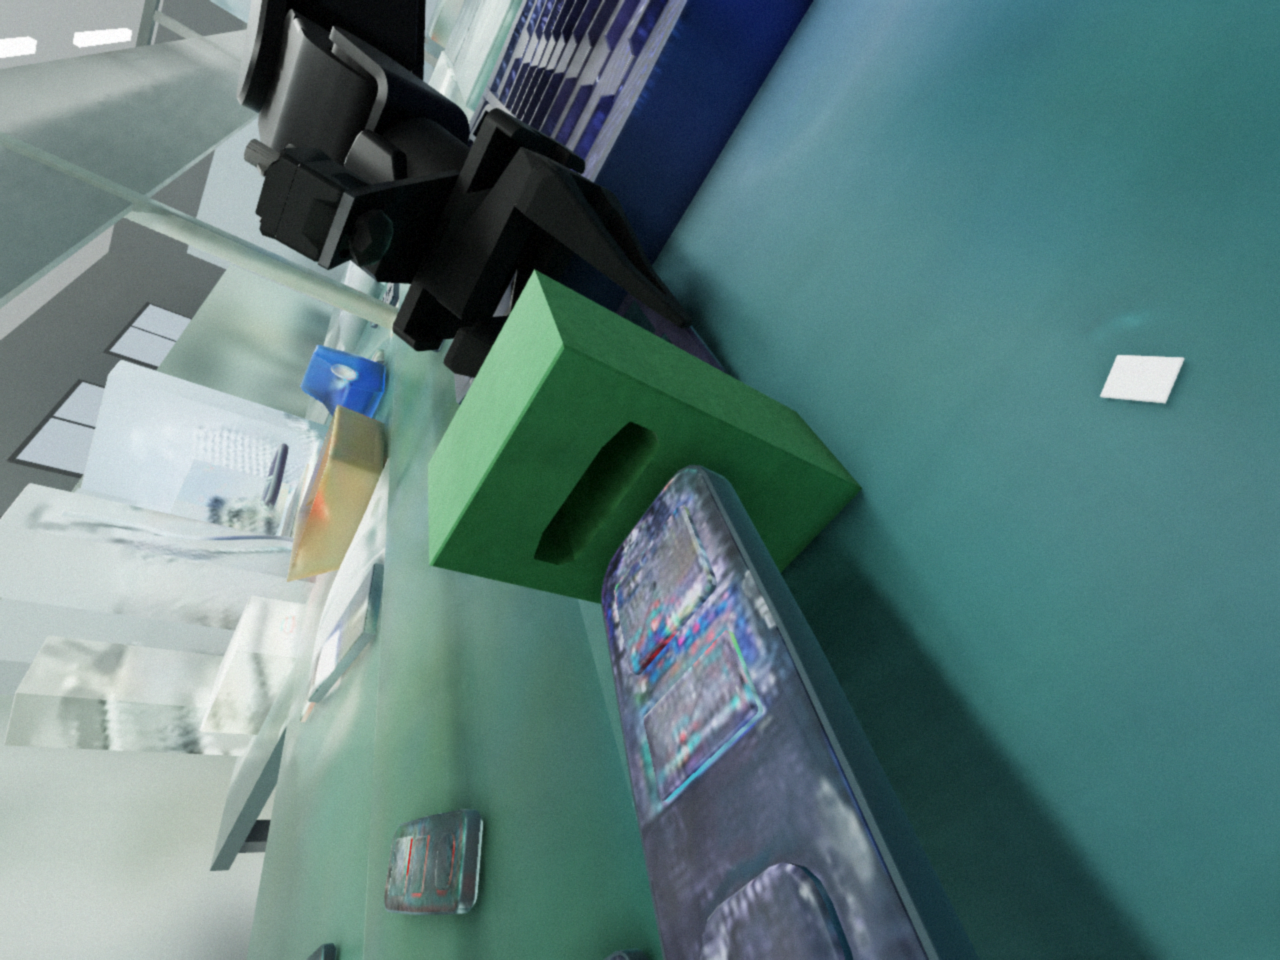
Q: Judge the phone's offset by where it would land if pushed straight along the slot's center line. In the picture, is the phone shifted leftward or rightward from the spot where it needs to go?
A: It's shifted rightward.
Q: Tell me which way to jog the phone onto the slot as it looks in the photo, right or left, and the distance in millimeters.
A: Left, 13 millimeters
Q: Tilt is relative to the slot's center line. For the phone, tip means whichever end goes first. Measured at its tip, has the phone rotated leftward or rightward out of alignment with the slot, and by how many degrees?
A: Rightward, 4°
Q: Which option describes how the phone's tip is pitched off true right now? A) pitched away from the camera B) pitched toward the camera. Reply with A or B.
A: A
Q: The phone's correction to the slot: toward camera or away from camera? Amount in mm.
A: Toward camera, 7 mm.
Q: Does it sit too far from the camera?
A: Yes.
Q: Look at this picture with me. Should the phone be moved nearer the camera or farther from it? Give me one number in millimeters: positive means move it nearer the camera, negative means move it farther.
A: +7 mm
